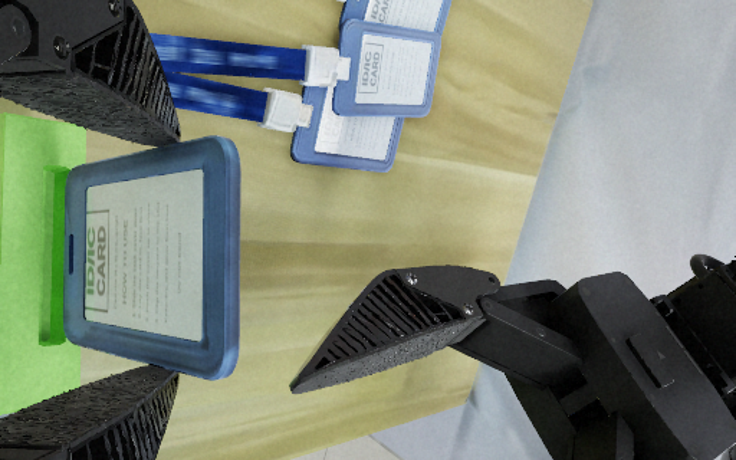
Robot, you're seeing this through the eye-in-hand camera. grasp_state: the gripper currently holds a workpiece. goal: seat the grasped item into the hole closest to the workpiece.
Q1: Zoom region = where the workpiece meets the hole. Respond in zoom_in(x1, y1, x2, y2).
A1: zoom_in(0, 80, 360, 440)
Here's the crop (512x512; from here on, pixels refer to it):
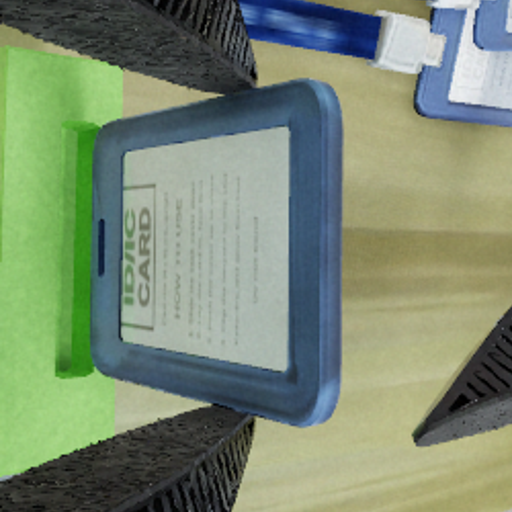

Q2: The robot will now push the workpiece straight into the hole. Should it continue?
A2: Yes. It's lined up and straight, so push it straight in.

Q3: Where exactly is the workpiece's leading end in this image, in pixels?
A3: (99,247)

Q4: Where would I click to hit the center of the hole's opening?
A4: (77,248)

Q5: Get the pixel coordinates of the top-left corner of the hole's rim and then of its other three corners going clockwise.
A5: (62,118), (100,123), (93,375), (54,379)

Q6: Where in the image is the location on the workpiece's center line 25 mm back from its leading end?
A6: (138,248)

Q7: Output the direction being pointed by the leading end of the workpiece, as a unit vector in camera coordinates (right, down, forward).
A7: [-0.74, 0.02, 0.67]

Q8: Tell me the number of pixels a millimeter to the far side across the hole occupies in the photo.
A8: 3.6

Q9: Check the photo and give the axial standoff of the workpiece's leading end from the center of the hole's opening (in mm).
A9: 15.5
